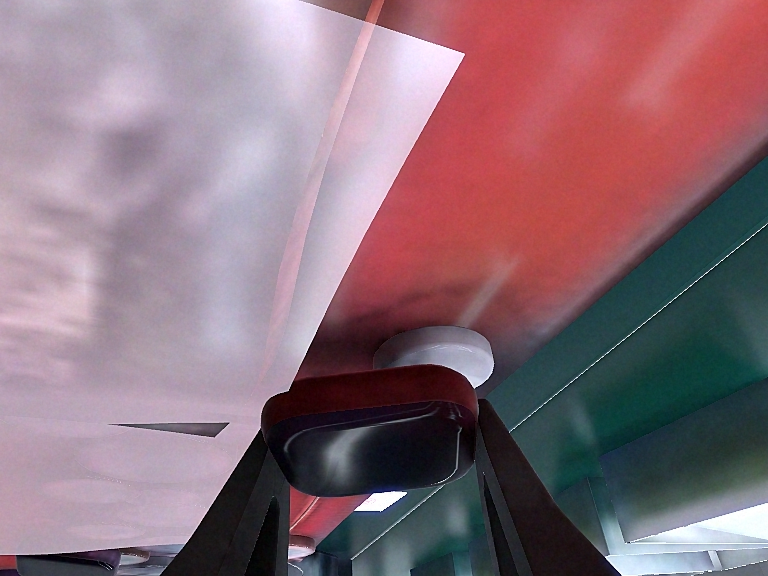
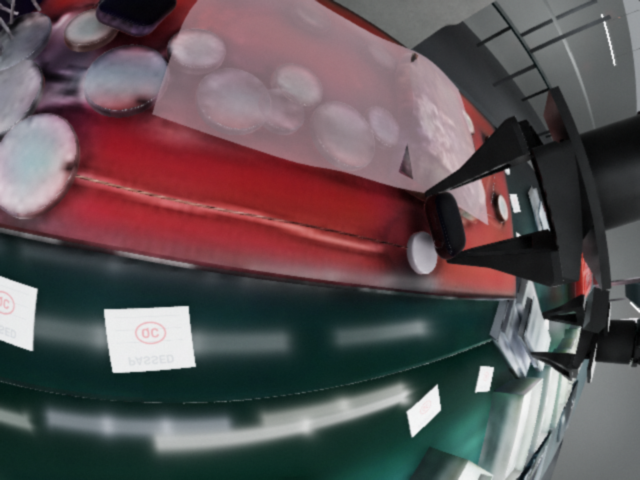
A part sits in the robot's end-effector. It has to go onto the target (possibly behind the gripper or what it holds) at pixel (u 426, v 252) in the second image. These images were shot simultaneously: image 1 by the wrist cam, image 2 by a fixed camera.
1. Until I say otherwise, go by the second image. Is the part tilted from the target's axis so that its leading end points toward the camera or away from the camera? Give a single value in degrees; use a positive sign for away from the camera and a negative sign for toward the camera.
-7
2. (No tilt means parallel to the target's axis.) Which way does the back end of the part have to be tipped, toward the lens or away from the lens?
Toward the lens
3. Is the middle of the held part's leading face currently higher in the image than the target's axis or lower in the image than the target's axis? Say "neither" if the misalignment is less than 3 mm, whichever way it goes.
higher
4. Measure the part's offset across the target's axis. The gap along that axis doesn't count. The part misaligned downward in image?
No
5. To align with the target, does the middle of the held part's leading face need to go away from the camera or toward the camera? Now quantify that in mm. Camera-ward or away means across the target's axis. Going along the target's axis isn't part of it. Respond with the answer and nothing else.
toward, 6.2 mm
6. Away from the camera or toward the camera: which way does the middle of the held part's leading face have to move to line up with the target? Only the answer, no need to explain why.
toward
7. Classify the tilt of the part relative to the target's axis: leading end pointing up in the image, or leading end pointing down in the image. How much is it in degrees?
down, 1°
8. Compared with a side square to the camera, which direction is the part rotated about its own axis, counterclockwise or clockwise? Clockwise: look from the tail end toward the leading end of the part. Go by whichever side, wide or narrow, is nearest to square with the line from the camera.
counterclockwise
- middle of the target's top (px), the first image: [434, 376]
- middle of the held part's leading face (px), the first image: [373, 411]
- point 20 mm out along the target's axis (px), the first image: [445, 457]
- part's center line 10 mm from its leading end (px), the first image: [375, 453]
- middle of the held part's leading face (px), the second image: [438, 226]
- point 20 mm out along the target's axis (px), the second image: [449, 248]
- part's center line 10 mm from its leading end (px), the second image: [451, 223]
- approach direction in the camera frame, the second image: [-0.53, 0.15, 0.83]
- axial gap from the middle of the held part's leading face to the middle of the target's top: 10.8 mm
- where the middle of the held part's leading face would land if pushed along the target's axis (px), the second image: [426, 229]
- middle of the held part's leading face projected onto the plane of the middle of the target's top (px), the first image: [370, 367]
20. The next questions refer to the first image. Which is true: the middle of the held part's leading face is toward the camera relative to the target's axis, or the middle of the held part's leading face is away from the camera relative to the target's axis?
toward
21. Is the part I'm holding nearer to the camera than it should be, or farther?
It's nearer than it should be.
